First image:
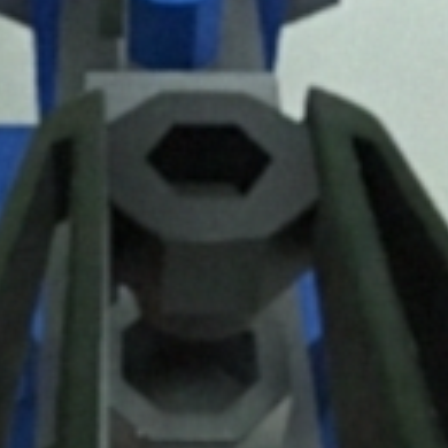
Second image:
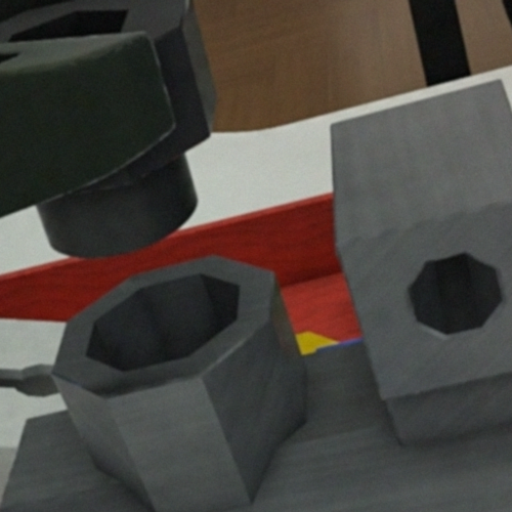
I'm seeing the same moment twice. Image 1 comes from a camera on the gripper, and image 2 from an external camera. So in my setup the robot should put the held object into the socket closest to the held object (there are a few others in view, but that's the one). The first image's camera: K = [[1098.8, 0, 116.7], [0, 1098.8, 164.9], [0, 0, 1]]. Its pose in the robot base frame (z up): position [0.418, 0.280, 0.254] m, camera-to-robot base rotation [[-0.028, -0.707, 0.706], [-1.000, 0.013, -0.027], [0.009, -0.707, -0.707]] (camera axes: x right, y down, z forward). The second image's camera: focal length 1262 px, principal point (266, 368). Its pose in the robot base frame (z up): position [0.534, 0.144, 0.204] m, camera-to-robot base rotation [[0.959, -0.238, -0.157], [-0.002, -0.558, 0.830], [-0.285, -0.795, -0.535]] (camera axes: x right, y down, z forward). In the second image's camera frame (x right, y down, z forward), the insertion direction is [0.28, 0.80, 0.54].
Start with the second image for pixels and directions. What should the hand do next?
Tilt the held object's back end 4 deg left, pivoting on its lower end. Move the held object 0.5 mm to the far side. Then push it straight in.
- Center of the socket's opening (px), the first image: (189, 354)
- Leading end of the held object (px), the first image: (199, 288)
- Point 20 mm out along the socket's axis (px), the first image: (198, 255)
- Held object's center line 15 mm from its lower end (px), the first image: (205, 198)
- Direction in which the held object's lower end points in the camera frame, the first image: [0.00, 0.75, 0.66]
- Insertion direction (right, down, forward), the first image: [-0.01, 0.71, 0.71]
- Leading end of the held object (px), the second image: (123, 220)
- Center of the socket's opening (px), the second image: (163, 320)
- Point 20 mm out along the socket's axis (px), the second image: (101, 166)
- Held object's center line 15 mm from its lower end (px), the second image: (82, 90)
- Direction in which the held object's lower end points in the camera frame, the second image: [0.22, 0.81, 0.54]
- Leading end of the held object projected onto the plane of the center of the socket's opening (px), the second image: (164, 322)
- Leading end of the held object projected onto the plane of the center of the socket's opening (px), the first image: (192, 353)
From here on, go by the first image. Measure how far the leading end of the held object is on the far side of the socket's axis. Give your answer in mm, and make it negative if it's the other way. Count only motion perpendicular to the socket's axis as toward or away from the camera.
+0.2
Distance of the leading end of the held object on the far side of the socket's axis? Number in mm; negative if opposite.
+0.2
